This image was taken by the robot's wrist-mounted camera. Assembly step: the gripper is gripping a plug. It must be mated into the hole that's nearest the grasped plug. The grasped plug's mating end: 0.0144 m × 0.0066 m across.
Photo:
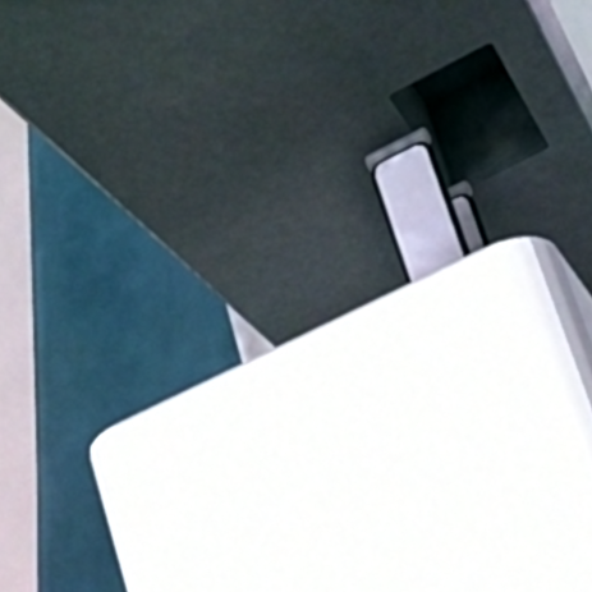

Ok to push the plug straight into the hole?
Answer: No. Swing the plug's back end 7.1° to the near side, pivoting on its leading end. Shift the plug 7 mm right and 2 mm to the near side. Then slide it straight in.
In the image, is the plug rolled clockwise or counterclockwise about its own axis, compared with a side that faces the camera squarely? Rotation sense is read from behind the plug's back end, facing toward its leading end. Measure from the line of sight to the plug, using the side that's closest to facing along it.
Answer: Counterclockwise
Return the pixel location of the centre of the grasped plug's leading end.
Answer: (418,169)
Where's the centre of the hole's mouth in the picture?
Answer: (472,122)
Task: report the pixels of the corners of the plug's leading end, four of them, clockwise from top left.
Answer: (362,154), (423,123), (469,183), (413,211)
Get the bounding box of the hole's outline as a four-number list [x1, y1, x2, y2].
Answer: [387, 41, 550, 194]
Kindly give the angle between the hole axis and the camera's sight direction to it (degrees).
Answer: 52.6°
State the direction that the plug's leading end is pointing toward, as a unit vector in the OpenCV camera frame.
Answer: [-0.30, -0.93, 0.23]
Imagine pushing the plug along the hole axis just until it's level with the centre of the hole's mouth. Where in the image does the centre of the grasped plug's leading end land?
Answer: (413,156)
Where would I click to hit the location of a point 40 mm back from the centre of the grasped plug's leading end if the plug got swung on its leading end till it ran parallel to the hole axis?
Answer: (531,517)
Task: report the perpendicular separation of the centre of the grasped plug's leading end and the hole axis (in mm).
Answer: 7 mm
